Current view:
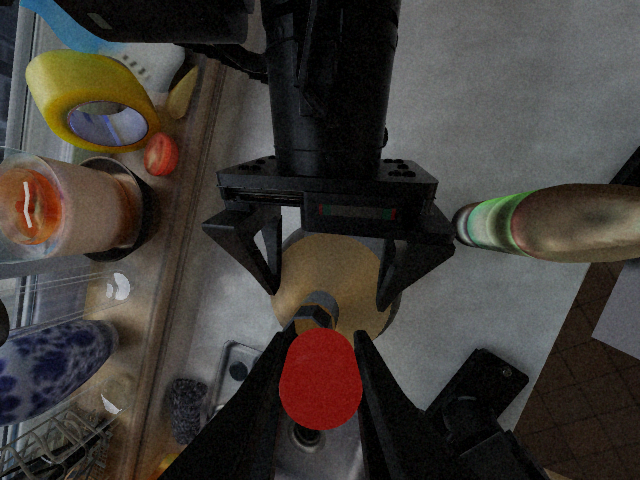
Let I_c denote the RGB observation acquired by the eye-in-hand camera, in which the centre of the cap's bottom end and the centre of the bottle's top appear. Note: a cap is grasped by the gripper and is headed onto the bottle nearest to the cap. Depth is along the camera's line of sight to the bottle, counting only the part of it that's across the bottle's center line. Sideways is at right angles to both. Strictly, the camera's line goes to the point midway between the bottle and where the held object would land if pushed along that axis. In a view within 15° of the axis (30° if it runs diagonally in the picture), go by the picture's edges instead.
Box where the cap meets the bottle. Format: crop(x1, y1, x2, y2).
crop(250, 290, 400, 440)
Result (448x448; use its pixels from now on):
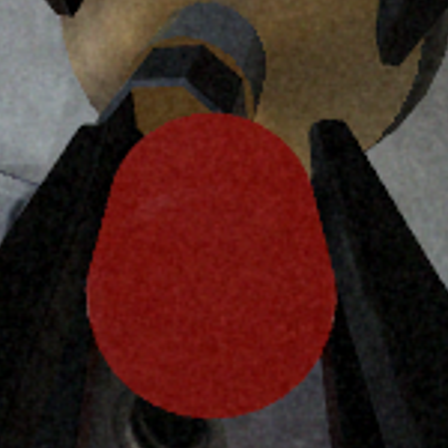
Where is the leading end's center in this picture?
[211, 206]
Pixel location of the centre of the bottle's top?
[164, 147]
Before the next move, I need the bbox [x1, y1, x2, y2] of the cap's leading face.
[111, 108, 312, 302]
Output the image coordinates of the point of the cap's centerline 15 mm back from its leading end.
[211, 277]
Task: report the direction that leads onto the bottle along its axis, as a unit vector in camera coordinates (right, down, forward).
[0.19, -0.06, 0.98]
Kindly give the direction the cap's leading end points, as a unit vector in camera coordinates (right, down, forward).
[0.01, -0.06, 1.00]
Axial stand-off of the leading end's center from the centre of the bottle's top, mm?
11.8 mm
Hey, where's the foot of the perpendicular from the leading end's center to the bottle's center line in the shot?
[145, 186]
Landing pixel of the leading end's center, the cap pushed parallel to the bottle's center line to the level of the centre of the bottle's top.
[224, 164]
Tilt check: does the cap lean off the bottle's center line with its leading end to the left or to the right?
left
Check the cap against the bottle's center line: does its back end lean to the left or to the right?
right
